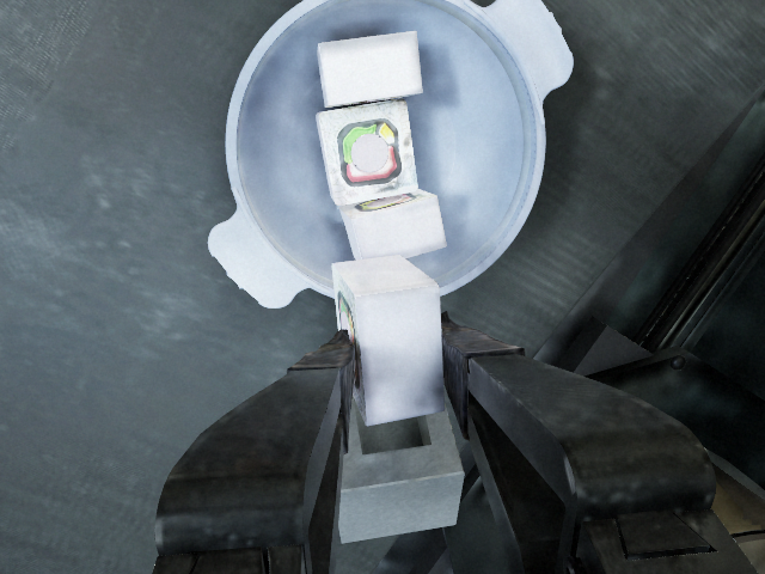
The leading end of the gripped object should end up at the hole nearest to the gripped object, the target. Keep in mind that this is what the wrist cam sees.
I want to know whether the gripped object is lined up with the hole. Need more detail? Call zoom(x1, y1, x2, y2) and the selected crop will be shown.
zoom(170, 164, 580, 574)
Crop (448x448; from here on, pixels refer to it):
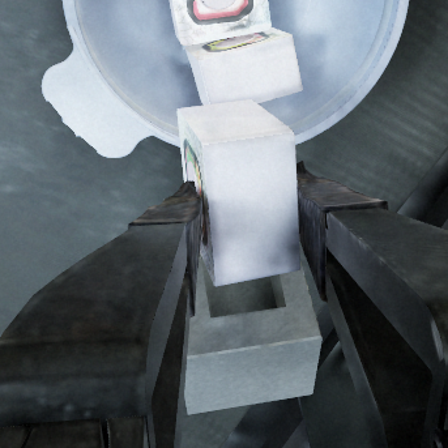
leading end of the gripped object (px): (239, 247)
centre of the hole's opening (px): (238, 257)
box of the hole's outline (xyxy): [195, 206, 287, 318]
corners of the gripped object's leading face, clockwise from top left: (188, 225), (257, 213), (300, 273), (215, 290)
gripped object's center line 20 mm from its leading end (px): (234, 179)
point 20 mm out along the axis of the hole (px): (237, 221)
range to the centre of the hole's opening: 20.2 cm
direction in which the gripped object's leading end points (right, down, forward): [0.07, 0.96, 0.28]
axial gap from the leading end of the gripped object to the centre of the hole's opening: 32.6 mm
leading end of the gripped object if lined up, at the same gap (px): (236, 194)

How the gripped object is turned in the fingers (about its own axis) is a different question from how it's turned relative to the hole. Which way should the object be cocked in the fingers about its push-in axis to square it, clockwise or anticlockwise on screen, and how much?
clockwise, 11°

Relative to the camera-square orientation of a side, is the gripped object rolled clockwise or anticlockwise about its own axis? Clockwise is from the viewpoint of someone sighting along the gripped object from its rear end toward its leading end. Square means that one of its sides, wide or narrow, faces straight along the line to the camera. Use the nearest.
anticlockwise

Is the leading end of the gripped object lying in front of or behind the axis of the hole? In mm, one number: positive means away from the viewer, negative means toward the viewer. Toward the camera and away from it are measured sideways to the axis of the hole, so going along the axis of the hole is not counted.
-18.9

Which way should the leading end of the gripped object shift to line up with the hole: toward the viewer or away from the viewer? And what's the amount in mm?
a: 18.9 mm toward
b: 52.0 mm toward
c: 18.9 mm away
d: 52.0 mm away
c

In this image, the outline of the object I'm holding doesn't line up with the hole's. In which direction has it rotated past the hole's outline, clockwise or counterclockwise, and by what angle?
Counterclockwise, 7°.

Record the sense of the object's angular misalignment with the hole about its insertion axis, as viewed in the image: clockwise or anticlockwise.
anticlockwise

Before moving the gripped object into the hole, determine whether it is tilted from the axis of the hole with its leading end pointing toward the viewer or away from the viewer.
toward

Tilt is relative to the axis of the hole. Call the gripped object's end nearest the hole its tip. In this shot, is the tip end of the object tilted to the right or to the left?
It's tilted to the right.
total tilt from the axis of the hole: 27°
